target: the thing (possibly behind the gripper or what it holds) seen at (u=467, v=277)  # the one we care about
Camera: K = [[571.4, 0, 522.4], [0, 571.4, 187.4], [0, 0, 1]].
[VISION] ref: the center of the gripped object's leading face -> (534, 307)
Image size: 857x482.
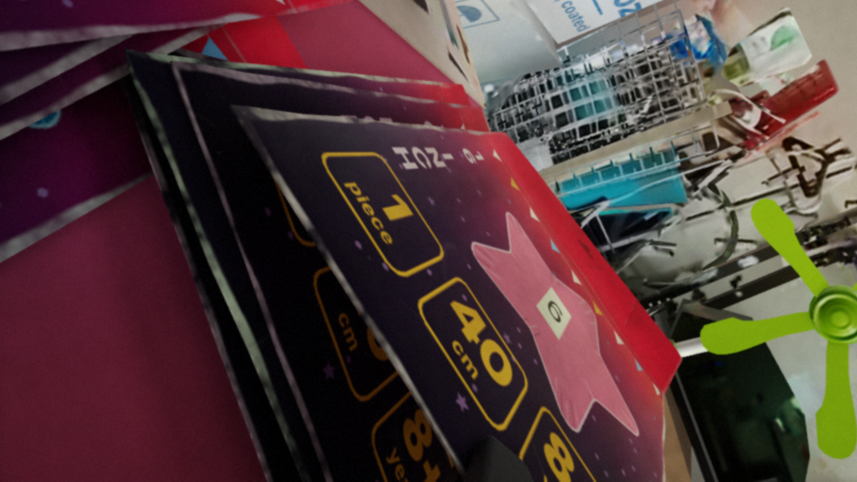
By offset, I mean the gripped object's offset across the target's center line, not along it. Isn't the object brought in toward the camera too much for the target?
Yes
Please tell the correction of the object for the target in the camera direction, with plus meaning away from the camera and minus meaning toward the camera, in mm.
+17 mm
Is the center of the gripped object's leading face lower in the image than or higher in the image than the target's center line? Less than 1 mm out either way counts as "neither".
lower
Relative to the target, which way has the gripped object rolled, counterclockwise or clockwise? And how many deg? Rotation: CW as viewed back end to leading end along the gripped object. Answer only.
clockwise, 1°
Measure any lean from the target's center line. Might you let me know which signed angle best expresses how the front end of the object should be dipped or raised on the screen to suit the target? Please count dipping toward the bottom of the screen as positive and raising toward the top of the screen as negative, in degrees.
-14°
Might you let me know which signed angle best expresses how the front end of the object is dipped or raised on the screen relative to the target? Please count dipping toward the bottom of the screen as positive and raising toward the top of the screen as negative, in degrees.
+14°
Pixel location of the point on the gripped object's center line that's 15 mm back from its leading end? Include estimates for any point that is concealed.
(565, 287)
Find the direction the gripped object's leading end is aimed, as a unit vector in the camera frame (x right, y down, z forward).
[-0.80, 0.56, 0.23]
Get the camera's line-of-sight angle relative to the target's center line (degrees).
67°
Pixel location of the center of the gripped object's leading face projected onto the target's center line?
(531, 255)
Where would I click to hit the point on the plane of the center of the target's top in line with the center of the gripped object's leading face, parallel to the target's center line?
(465, 328)
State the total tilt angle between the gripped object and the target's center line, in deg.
14°
